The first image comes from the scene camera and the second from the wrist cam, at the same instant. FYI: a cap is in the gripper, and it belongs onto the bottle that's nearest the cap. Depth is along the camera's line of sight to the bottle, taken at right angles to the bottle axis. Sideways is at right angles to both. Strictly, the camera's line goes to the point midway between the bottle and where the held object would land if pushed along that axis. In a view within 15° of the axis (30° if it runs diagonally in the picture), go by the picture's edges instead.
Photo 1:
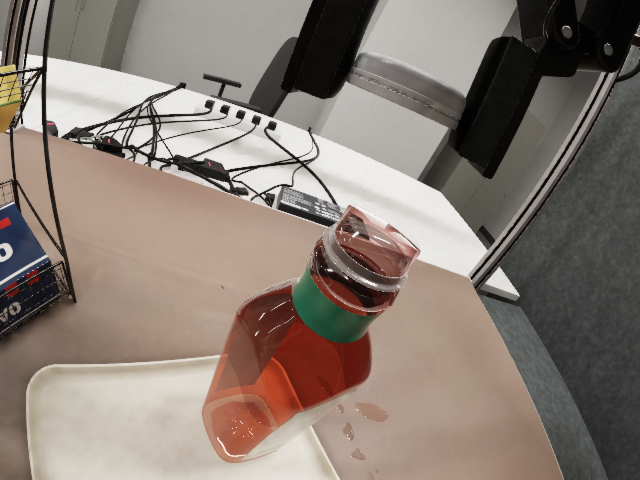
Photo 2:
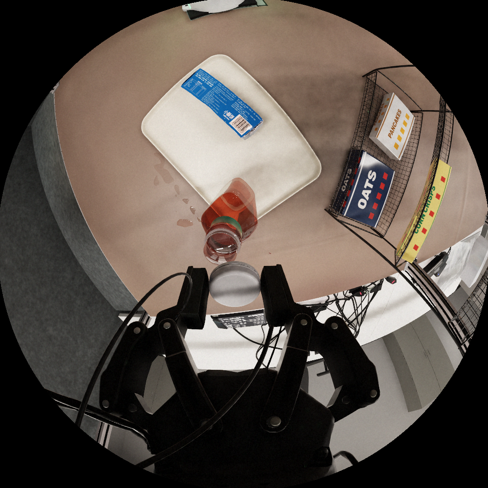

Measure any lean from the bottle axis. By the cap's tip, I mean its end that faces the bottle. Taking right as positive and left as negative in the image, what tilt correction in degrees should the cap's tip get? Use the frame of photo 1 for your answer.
-5°
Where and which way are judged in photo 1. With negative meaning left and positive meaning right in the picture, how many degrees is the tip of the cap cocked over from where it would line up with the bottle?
5°
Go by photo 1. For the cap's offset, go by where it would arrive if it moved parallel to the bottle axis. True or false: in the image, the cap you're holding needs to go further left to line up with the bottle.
False
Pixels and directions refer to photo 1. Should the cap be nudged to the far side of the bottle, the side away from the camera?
Yes
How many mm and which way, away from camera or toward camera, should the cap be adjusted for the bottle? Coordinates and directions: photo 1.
7 mm away from the camera.
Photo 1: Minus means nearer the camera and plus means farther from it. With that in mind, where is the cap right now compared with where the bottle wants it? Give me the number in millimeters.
-7 mm
